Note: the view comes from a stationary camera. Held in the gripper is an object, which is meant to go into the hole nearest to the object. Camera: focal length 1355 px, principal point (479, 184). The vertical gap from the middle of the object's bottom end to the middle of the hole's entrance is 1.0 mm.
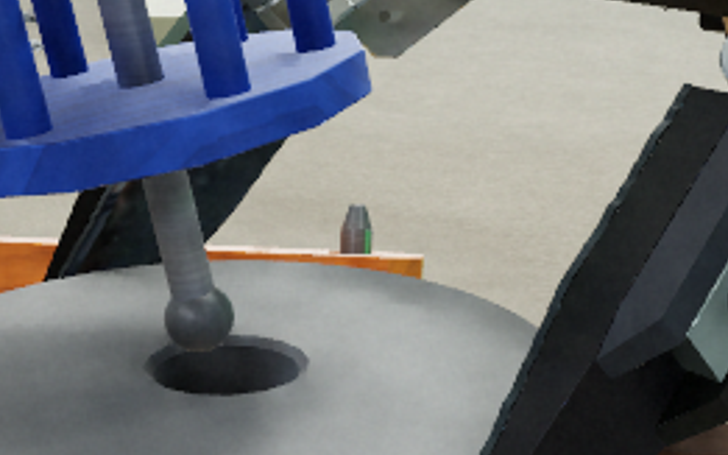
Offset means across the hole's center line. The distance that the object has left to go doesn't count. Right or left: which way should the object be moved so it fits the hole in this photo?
right

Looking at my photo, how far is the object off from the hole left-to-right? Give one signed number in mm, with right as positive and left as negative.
-2.3 mm

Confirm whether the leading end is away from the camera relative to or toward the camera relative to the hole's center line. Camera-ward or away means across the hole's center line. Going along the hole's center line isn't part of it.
Away

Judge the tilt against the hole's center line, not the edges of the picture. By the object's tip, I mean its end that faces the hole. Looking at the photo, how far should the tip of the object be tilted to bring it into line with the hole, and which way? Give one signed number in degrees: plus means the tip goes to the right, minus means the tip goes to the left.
-12°

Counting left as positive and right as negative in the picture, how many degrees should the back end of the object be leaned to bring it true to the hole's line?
-12°

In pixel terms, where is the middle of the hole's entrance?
(227, 364)

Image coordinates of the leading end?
(206, 348)

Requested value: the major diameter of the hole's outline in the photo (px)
154 px

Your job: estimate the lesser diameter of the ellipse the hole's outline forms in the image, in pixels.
57 px

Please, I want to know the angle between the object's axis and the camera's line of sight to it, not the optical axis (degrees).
70°

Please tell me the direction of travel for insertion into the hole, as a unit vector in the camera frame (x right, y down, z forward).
[-0.04, 0.97, 0.25]

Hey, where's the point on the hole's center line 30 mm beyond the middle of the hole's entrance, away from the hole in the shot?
(225, 108)

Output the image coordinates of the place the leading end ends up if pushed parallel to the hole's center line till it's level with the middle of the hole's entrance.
(207, 356)

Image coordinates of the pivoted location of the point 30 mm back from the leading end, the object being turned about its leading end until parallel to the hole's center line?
(204, 94)

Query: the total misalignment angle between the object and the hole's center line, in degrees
12°
